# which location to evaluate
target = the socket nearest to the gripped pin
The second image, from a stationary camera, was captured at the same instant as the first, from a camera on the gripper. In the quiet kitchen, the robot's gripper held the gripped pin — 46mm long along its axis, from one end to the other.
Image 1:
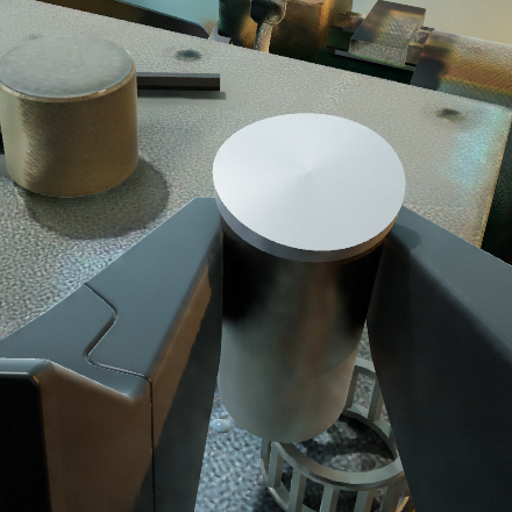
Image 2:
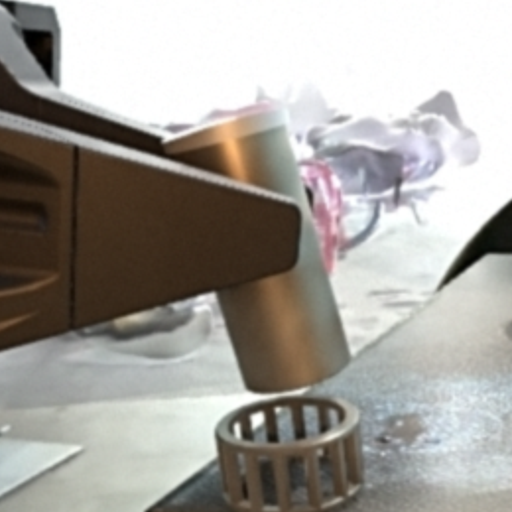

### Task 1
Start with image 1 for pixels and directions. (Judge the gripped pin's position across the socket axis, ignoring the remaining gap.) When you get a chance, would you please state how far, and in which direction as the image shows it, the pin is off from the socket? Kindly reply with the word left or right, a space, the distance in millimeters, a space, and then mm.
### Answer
left 10.1 mm
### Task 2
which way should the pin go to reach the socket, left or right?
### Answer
right
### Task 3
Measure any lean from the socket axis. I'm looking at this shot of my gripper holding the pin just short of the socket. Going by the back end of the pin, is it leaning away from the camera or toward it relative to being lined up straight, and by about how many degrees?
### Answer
Toward the camera, 10°
